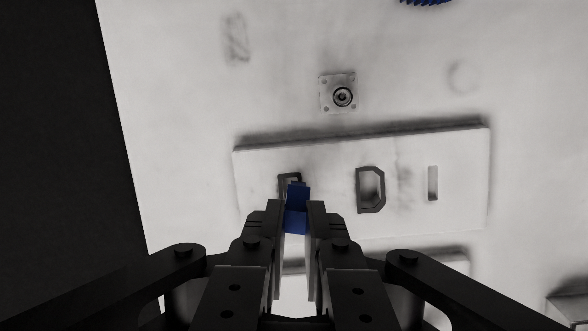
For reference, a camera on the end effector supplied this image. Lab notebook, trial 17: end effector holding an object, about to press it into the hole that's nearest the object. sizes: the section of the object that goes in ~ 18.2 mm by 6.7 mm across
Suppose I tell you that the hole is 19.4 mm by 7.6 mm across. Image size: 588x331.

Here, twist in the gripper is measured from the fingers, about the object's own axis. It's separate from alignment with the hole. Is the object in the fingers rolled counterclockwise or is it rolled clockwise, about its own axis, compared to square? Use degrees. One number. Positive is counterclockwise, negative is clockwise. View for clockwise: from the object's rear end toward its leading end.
-6.3
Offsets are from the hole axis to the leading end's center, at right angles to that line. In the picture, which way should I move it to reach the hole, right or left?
left
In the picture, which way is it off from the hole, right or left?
right
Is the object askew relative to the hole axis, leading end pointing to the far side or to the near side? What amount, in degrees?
Far side, 0.6 degrees
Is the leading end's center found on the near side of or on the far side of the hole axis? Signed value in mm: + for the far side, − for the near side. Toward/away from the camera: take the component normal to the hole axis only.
0.0
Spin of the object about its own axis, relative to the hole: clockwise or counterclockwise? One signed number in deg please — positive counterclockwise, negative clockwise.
-13.4
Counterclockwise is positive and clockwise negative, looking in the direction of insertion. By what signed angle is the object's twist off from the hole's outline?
-13.4°
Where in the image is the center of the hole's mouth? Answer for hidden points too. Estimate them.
(291, 197)
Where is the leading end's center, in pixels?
(295, 200)
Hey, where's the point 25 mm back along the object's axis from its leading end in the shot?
(295, 221)
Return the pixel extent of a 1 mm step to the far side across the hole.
2.0
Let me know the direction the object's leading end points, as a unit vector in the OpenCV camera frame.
[0.01, -0.26, 0.97]
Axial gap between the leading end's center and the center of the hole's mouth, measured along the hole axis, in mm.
3.8 mm
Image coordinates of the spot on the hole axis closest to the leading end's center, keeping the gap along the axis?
(291, 200)
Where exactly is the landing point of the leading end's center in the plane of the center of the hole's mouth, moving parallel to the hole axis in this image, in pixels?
(295, 197)
